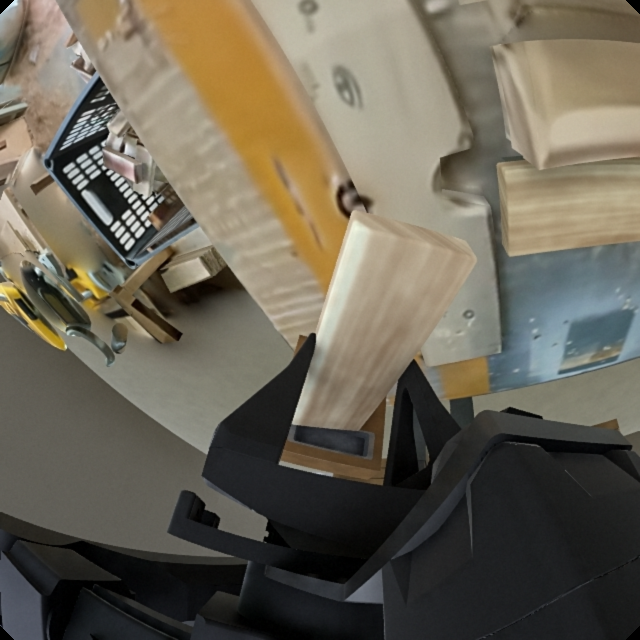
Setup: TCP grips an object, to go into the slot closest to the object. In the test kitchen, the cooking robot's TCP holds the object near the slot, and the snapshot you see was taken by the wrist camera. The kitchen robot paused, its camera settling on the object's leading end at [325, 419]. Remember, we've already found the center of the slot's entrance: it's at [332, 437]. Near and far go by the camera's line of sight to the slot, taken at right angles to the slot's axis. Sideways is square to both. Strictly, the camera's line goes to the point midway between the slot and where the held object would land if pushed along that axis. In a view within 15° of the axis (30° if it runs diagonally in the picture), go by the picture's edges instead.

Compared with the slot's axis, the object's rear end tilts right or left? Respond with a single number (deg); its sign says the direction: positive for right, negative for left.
-1
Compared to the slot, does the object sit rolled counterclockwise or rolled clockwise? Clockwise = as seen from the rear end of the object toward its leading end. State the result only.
Counterclockwise
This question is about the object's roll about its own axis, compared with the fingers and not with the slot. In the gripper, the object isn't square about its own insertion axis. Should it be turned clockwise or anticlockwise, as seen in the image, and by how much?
clockwise, 8°
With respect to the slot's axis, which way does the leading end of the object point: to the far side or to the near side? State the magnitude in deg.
Near side, 1°
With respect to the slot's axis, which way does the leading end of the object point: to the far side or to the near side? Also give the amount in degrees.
Near side, 1°
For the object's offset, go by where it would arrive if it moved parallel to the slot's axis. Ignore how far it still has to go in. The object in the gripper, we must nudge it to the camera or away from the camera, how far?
To the camera, 8 mm.
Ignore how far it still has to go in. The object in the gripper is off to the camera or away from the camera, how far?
Away from the camera, 8 mm.
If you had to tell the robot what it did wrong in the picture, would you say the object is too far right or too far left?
I'd say it's too far left.
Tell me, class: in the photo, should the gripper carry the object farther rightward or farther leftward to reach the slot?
It should carry it farther rightward.
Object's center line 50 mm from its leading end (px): [345, 383]
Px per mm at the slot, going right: 1.4
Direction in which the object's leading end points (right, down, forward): [-0.21, 0.68, 0.71]
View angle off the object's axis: 28°
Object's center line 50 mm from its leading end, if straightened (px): [345, 385]
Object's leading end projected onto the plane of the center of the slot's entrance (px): [325, 420]
